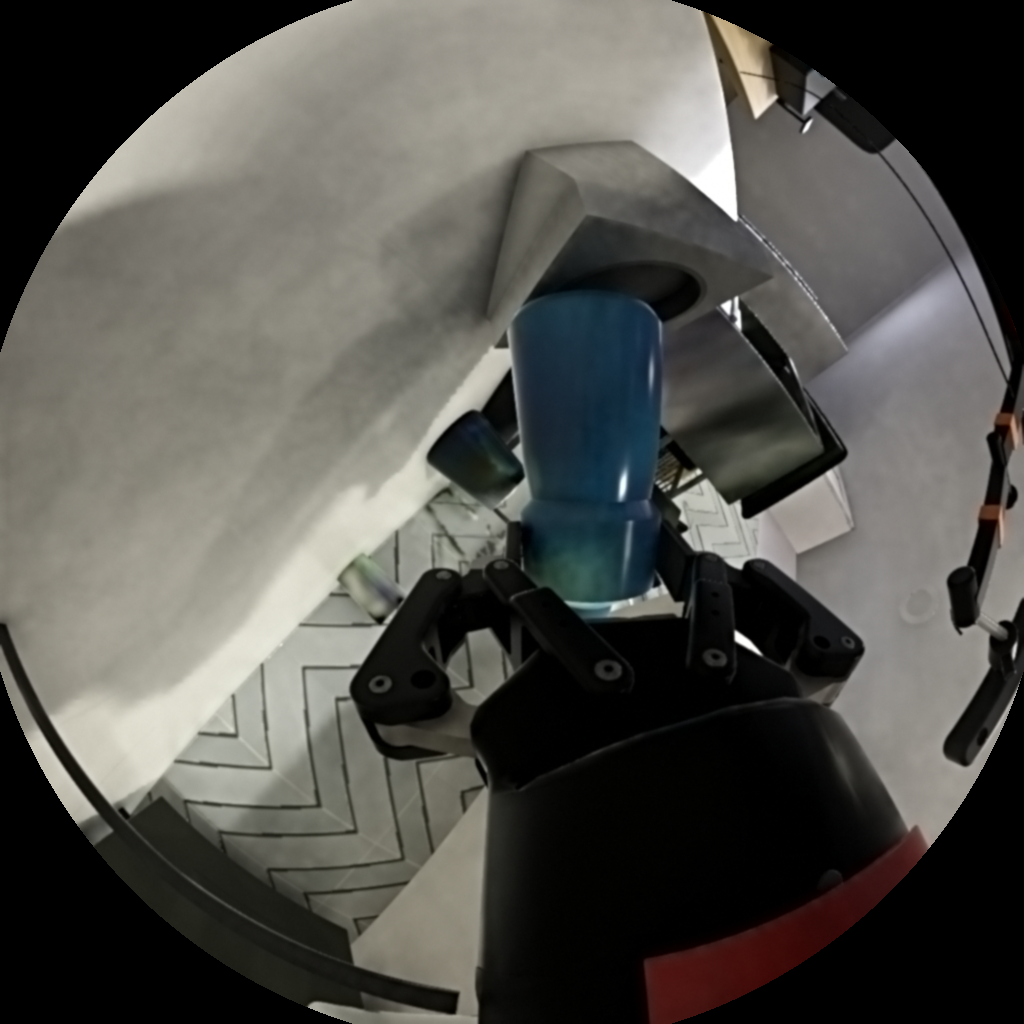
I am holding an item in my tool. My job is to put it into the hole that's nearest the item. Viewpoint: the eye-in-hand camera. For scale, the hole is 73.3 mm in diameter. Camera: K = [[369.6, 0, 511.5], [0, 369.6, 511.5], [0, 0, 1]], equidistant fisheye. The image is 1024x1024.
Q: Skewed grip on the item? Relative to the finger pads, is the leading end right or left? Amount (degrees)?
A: 0 degrees

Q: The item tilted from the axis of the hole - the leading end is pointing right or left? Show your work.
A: Leading end at [584, 321]
50 mm back along its center line: [589, 424]
If it were straight, that would be at [604, 423]
The difference has a component of 14.8 px left
At about 2.2 px/mm, that's 14.8 / 2.2 = 6.7 mm
Its tail end leans asin(6.7 / 50) = 8° that way, so its leading end points right
So: right

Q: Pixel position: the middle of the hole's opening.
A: [627, 304]

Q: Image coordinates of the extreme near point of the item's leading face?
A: [571, 289]

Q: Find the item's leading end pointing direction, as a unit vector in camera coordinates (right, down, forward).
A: [-0.02, -0.99, -0.11]

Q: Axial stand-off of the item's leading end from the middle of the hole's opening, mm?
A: 6.5 mm

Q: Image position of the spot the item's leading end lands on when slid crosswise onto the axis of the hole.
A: [630, 315]

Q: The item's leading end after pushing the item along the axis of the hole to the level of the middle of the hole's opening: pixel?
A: [582, 309]

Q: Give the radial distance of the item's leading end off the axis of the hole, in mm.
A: 22.1
